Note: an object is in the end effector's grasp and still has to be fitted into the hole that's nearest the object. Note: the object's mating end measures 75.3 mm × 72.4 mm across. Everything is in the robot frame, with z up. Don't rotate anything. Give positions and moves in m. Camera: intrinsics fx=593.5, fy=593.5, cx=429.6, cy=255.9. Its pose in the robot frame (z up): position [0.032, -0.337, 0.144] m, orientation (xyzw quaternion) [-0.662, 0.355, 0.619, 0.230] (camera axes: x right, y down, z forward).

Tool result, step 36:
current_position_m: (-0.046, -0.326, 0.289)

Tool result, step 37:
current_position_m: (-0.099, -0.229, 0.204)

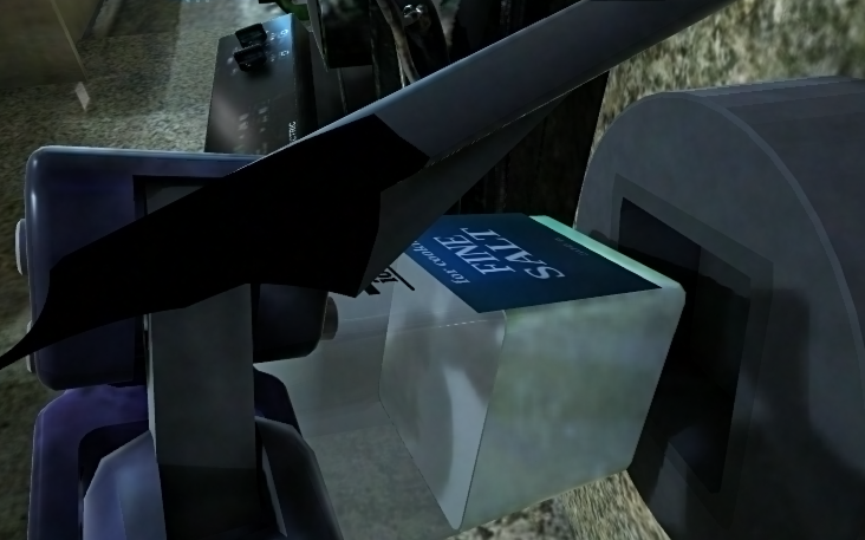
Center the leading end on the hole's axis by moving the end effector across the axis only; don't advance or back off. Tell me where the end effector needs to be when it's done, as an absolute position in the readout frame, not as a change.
(-0.086, -0.245, 0.204)
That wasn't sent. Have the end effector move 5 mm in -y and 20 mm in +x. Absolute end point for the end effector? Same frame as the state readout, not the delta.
(-0.079, -0.234, 0.204)
